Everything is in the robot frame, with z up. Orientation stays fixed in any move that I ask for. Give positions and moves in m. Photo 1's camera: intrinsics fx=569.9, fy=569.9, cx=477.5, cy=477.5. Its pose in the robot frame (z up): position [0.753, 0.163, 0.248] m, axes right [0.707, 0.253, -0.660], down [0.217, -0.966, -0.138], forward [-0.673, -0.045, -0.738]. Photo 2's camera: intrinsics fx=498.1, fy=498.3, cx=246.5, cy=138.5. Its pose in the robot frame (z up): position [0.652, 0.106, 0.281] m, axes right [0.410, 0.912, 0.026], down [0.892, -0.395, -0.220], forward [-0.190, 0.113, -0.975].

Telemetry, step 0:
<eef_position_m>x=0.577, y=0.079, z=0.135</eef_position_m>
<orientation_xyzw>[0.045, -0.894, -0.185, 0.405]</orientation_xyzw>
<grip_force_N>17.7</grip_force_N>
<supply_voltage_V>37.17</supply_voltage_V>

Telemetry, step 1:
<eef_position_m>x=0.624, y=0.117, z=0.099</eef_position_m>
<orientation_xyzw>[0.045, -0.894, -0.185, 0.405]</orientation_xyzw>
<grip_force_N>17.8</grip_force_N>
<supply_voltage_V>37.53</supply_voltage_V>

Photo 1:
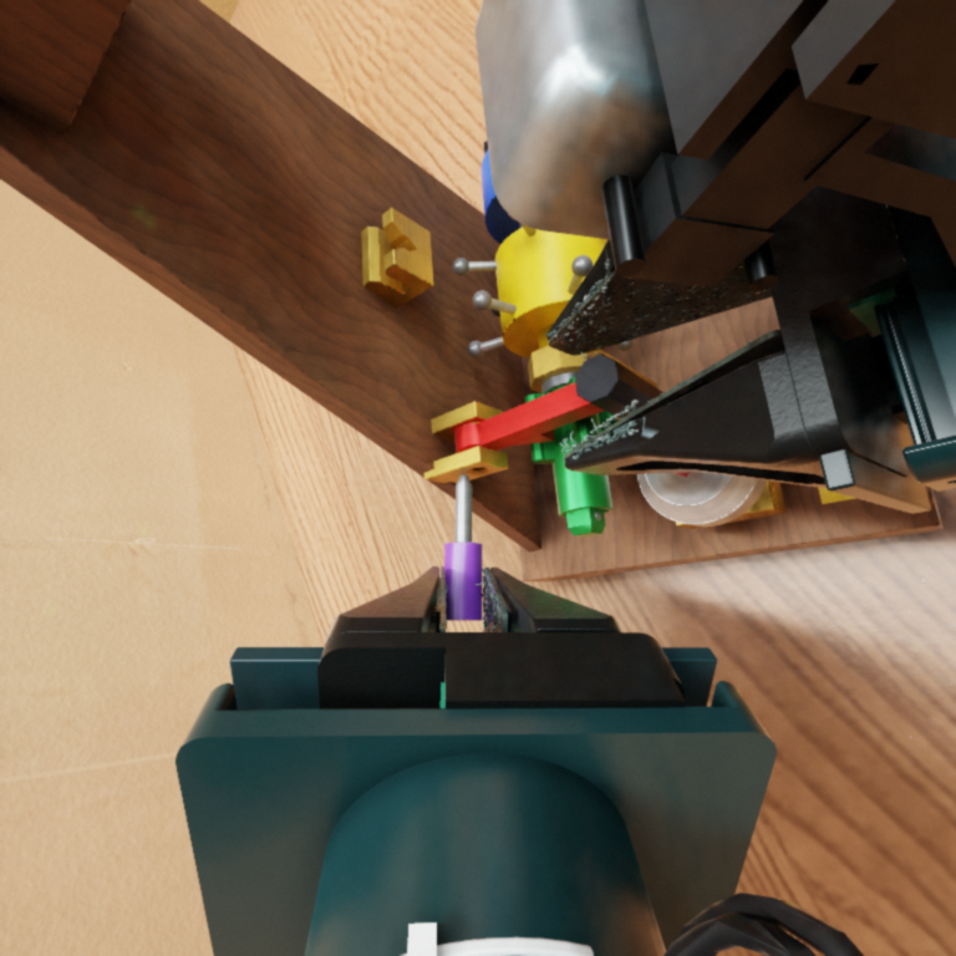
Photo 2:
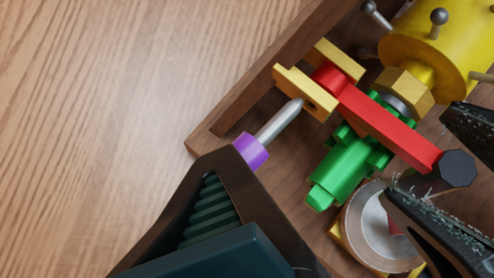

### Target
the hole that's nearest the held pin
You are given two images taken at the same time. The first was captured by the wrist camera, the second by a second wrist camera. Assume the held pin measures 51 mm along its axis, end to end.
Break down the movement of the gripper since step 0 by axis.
x=0.047, y=0.038, z=-0.036
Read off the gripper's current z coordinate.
0.099
